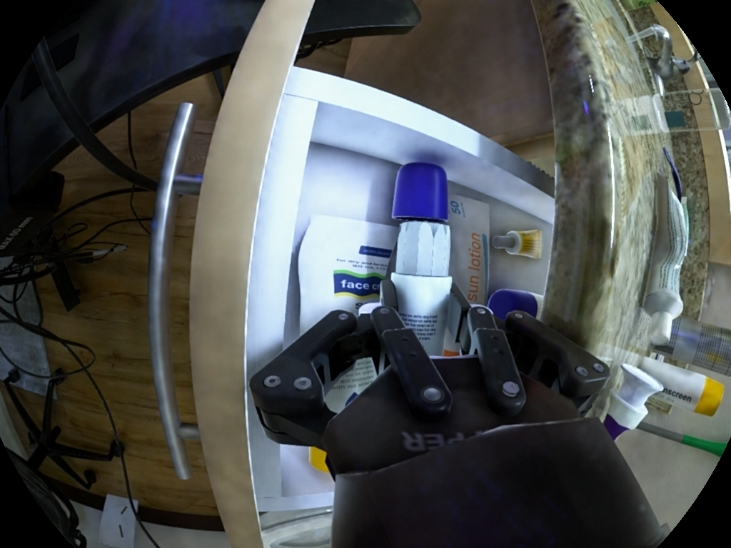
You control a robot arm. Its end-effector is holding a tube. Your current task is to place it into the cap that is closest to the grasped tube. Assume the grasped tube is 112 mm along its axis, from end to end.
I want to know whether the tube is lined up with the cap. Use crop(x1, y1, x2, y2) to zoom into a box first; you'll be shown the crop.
crop(310, 190, 490, 370)
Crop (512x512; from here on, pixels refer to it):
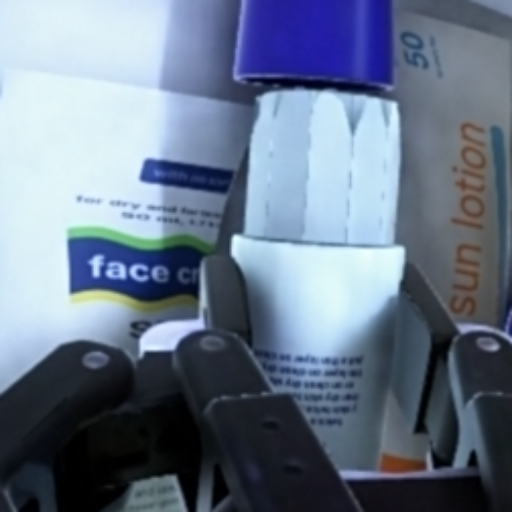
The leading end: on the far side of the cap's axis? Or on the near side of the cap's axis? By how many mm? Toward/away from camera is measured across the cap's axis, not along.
Hard to tell from this view: probably between 15.0 mm to the near side and 13.0 mm to the far side. I'd look again from closer, or from another side.
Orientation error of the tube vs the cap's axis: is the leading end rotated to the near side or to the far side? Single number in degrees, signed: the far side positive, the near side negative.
5
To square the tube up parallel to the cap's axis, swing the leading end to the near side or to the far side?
Near side
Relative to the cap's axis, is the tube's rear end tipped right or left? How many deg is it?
Right, 1°
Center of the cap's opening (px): [313, 83]
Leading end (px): [325, 101]
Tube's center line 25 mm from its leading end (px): [318, 218]
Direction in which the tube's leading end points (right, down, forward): [0.06, -1.00, -0.06]
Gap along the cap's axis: 4.2 mm
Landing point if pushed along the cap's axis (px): [326, 81]
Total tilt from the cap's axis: 5°
